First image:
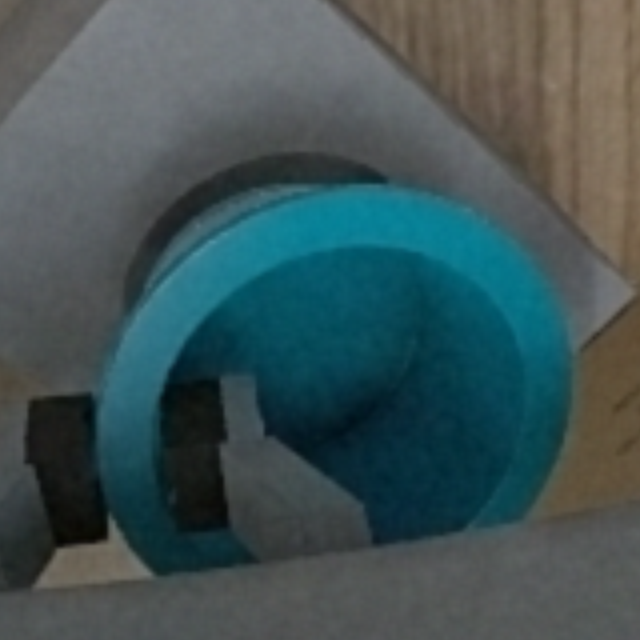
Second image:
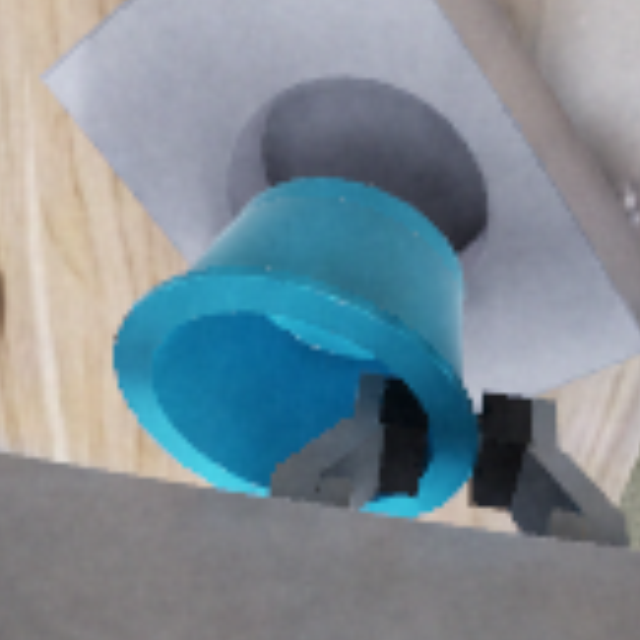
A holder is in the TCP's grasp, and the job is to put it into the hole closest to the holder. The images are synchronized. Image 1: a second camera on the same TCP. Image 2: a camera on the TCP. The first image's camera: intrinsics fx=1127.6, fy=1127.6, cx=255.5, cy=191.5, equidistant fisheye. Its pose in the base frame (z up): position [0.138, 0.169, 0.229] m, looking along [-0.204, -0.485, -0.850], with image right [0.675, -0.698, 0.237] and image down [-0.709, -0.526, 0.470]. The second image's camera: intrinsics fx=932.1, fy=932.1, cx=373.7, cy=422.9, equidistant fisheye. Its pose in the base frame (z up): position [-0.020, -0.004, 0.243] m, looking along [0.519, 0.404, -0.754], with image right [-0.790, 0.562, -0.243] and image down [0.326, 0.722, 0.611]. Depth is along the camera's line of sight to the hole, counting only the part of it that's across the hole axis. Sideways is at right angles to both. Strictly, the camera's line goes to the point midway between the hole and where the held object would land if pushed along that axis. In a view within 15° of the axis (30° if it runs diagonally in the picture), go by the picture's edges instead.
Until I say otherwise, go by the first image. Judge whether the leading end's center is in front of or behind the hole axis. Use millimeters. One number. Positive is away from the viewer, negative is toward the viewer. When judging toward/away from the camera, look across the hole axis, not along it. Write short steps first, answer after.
The first image: leading end at (284, 326), hole at (281, 296)
The second image: leading end at (345, 274), hole at (353, 205)
Let g be the gap along the axis, d the offset away from the first image's camera, and s the offset to the right in the first image
s ≈ -1.8 mm
In the first image it looks 5.2 mm out along the axis: 0.6 g + 0.8 d + 0.01 s = 5.2
In the second image it looks 14.2 mm out along the axis: 0.49 g - 0.67 d + 0.55 s = 14.2
Solving: g = 19.7 mm, d = -8.3 mm
So: -8.3
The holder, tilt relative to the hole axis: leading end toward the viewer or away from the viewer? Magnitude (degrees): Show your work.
If it were straight, the holder would be seen about 39° from end-on
It's seen about 26° from end-on
Its tail end leans 39 - 26 = 13° toward the viewer, so its leading end points away from the viewer
So: Away, 13°
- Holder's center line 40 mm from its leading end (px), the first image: (343, 423)
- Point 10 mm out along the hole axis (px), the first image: (294, 324)
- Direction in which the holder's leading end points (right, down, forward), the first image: [-0.20, -0.26, 0.94]
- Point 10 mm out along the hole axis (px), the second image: (342, 223)
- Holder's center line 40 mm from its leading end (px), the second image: (291, 409)
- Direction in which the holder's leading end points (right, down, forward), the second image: [0.25, -0.77, 0.59]
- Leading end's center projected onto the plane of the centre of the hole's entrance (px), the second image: (366, 235)
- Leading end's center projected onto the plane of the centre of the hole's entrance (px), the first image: (259, 270)
